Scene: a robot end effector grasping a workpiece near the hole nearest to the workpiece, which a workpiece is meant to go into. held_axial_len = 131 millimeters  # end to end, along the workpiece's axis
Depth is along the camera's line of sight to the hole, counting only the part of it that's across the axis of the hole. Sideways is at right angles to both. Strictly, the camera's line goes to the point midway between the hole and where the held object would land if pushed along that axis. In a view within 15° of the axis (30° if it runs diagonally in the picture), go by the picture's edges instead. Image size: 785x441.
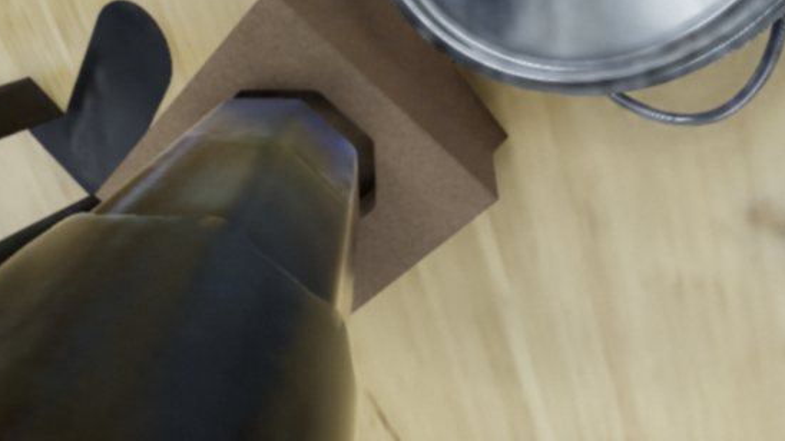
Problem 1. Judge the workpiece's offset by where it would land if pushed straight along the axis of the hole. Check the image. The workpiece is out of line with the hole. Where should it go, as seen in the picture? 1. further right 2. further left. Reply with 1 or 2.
1

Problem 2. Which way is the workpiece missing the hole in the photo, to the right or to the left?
It's missing it to the left.

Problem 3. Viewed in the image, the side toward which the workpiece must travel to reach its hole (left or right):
Right

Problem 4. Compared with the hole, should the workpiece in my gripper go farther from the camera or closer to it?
It should go farther from the camera.

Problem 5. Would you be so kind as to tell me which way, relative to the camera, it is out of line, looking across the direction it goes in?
Toward the camera
